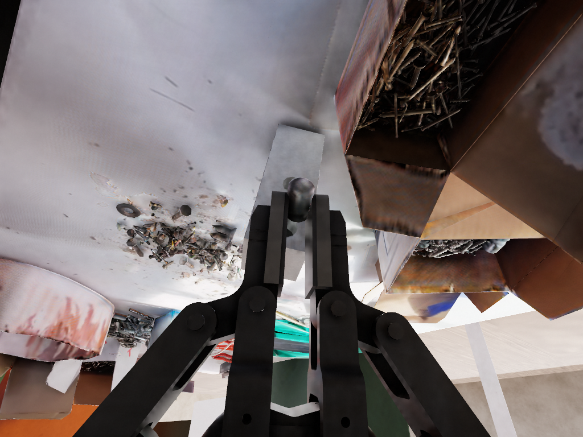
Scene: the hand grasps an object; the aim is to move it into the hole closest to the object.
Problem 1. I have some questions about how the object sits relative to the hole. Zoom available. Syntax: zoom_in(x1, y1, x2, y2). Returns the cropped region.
zoom_in(230, 130, 390, 290)
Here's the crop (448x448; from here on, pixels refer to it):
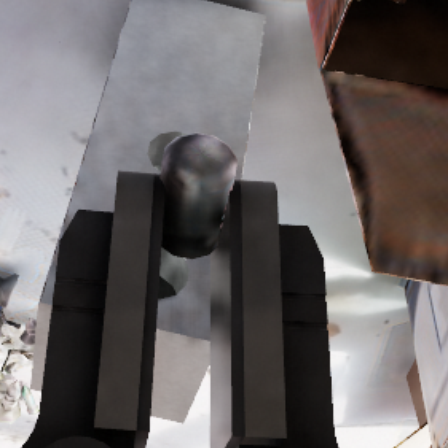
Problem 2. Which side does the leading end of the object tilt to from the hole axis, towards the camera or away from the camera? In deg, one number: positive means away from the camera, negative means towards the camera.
1.3
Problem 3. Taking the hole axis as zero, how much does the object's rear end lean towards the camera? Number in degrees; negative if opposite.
1.3
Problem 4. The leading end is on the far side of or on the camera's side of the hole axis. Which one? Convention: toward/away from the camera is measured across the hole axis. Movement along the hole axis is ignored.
camera's side
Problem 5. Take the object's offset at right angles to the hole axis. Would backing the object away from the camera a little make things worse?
No
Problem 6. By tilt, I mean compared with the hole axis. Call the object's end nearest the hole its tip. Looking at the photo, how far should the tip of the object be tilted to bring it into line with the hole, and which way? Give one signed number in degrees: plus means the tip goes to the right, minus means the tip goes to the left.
-4.9°
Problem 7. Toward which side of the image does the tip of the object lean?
Right
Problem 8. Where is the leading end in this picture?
(188,231)
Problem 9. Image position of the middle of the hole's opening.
(154,269)
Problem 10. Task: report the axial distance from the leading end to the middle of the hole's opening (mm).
25 mm
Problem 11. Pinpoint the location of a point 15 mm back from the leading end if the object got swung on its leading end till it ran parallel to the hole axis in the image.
(209,165)
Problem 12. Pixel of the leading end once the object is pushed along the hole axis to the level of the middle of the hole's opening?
(160,317)
